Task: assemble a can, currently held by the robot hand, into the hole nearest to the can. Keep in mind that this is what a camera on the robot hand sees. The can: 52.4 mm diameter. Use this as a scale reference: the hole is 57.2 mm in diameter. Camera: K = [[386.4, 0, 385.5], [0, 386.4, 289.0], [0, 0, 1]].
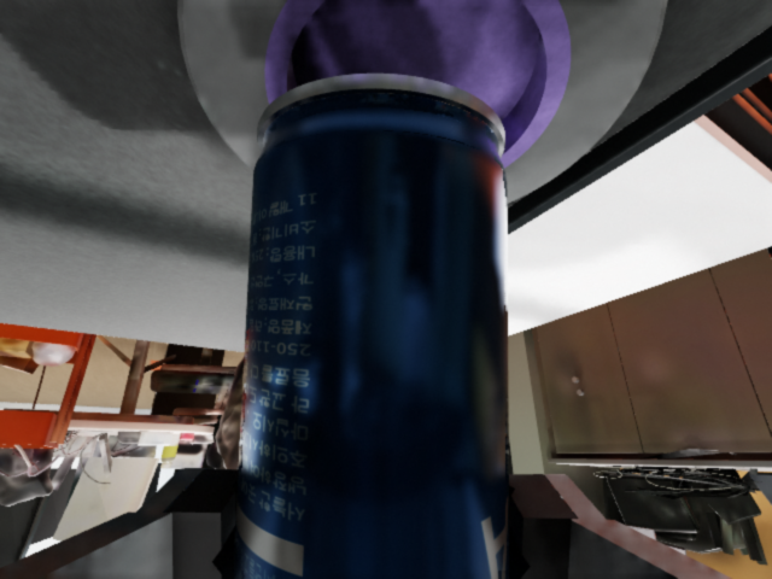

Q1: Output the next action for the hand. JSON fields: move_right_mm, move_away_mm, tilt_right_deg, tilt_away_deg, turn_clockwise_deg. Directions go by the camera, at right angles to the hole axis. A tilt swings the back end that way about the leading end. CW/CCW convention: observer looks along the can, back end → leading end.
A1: {"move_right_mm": 7.4, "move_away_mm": 0.0, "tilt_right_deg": 2, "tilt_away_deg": -19, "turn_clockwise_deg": 0}
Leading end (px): (381, 147)
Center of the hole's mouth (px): (414, 108)
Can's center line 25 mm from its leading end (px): (379, 260)
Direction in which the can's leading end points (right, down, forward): [0.02, -1.00, 0.08]
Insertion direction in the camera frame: [0.00, -0.92, 0.40]
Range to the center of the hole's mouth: 9.9 cm
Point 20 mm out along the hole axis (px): (417, 178)
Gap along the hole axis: 11 mm
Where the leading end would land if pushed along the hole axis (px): (381, 109)
